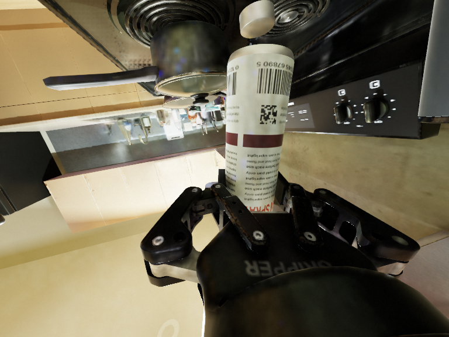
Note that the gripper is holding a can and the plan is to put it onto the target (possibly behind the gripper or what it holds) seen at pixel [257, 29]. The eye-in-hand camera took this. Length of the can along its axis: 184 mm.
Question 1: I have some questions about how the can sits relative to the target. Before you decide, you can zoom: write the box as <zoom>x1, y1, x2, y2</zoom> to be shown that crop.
<zoom>150, 0, 340, 190</zoom>
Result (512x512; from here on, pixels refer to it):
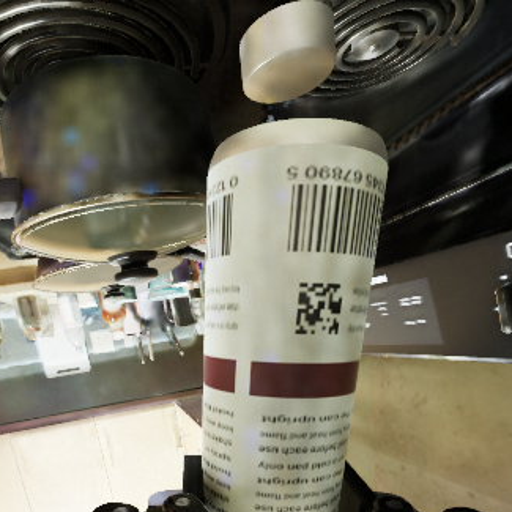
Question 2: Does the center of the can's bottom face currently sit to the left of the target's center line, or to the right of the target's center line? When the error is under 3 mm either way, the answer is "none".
none
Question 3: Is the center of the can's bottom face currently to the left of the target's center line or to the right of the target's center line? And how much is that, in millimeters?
0.6 mm right
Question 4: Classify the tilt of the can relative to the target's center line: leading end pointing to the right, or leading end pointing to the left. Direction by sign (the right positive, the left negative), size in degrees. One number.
10
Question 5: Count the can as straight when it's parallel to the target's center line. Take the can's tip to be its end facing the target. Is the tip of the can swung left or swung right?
It's swung right.
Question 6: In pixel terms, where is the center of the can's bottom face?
(295, 155)
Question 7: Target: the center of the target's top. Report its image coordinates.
(288, 79)
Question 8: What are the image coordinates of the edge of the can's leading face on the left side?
(214, 161)
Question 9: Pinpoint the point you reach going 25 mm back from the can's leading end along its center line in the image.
(288, 247)
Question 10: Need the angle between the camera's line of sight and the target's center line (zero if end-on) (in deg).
66
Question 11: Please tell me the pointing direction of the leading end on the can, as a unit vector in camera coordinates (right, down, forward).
[0.02, -0.94, -0.33]
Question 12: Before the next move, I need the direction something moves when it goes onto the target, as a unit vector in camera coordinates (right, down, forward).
[-0.15, -0.94, -0.29]
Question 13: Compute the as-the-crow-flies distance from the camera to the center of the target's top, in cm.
16.0 cm
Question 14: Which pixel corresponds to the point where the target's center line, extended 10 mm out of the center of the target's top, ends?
(291, 120)
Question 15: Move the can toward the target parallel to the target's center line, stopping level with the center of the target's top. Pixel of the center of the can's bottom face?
(290, 78)
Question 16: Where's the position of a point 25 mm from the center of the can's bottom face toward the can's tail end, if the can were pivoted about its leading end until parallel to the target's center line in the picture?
(302, 246)
